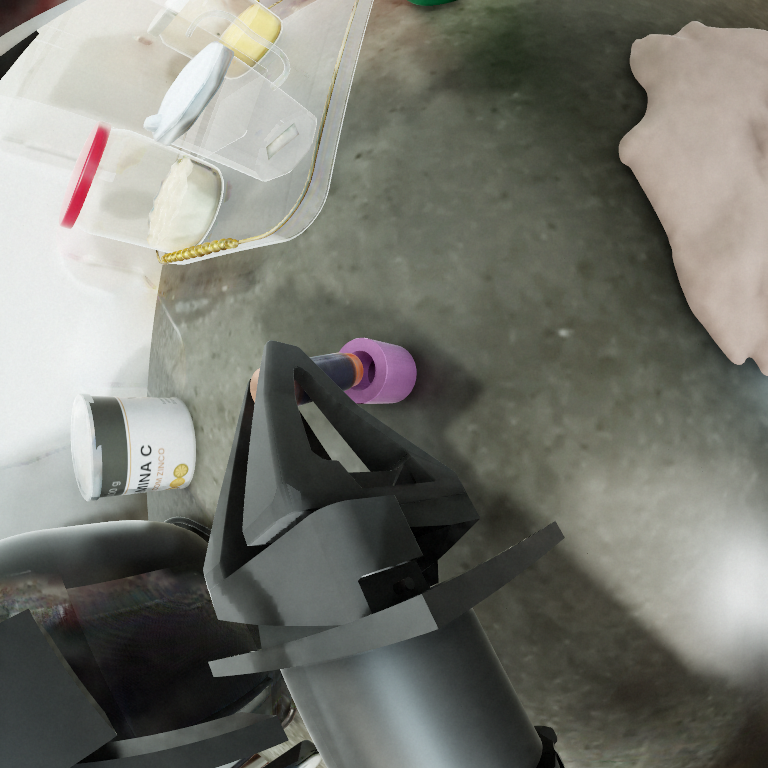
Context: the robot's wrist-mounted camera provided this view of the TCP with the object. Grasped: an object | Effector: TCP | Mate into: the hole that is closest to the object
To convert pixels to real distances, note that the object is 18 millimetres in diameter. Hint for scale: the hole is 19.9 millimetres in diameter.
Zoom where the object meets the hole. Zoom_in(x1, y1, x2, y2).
zoom_in(270, 310, 410, 450)
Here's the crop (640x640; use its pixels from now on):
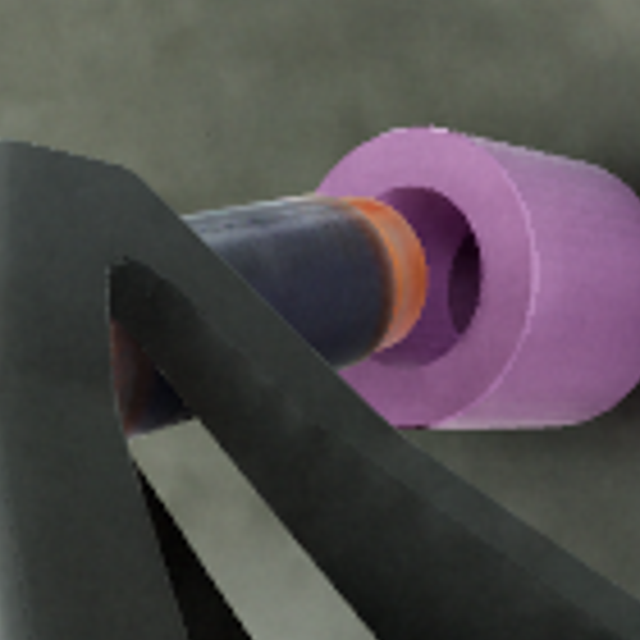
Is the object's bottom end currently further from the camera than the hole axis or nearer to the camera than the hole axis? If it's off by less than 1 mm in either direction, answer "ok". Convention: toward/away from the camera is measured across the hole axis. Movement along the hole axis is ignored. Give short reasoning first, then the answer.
Leading end at (361, 273), hole at (405, 277)
Gap along the axis ≈ 7.7 mm
Pushed straight in, it lands at (404, 277)
Its miss has a component of 1.1 px further from the camera
Scale that way ≈ 7.45 px/mm
Offset = 1.1 / 7.45 = 0.1 mm
Answer: ok
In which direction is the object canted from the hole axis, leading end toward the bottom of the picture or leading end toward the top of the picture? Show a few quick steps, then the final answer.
Leading end at (361, 273)
30 mm back along its center line: (188, 315)
If it were straight, that would be at (161, 253)
The difference has a component of 59.2 px toward the bottom of the picture
At about 11.05 px/mm, that's 59.2 / 11.05 = 5.4 mm
Its back end leans asin(5.4 / 30) = 10° that way, so its leading end points toward the top of the picture
Answer: Up
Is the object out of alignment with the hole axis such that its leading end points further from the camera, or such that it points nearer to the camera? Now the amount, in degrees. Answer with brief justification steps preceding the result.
Leading end at (361, 273)
30 mm back along its center line: (188, 315)
If it were straight, that would be at (161, 253)
The difference has a component of 27.6 px nearer to the camera
At about 7.93 px/mm, that's 27.6 / 7.93 = 3.5 mm
Its back end leans asin(3.5 / 30) = 7° that way, so its leading end points further from the camera
Answer: Further, 7°
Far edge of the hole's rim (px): (333, 269)
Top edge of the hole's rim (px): (415, 185)
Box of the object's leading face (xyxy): [296, 195, 429, 350]
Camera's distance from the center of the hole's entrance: 18.8 cm
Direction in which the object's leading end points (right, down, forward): [0.44, -0.16, 0.88]
